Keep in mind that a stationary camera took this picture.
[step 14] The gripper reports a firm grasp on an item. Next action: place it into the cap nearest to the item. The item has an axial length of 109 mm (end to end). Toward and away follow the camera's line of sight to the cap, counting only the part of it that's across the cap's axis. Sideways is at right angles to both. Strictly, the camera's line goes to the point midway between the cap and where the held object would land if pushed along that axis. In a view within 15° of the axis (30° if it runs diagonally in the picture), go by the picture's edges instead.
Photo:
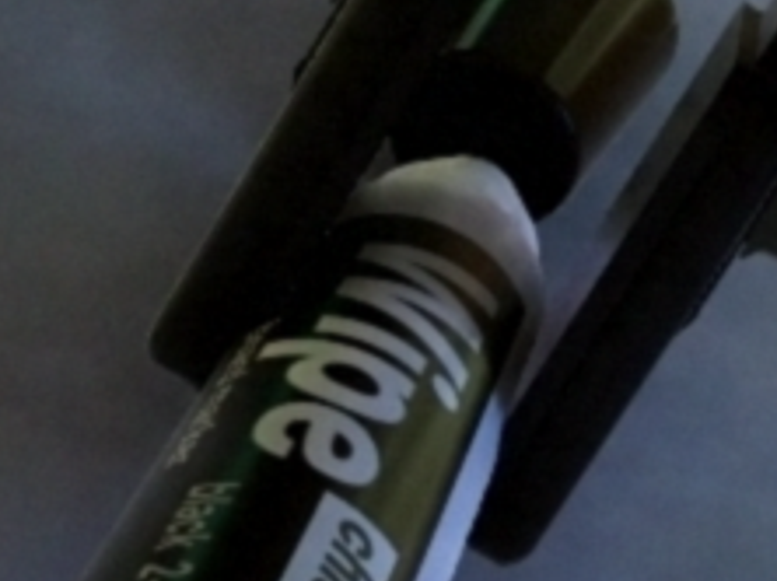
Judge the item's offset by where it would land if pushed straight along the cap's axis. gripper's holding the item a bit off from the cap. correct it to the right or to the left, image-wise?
to the left
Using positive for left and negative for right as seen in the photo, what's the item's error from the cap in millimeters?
-2 mm
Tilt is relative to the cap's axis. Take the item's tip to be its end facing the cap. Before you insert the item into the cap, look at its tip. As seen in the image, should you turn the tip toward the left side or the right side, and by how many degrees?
The right side, 3 degrees
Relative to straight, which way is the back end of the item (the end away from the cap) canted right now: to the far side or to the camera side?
Camera side
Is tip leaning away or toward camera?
away
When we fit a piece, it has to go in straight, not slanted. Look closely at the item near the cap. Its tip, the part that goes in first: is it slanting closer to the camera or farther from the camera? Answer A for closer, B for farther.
B
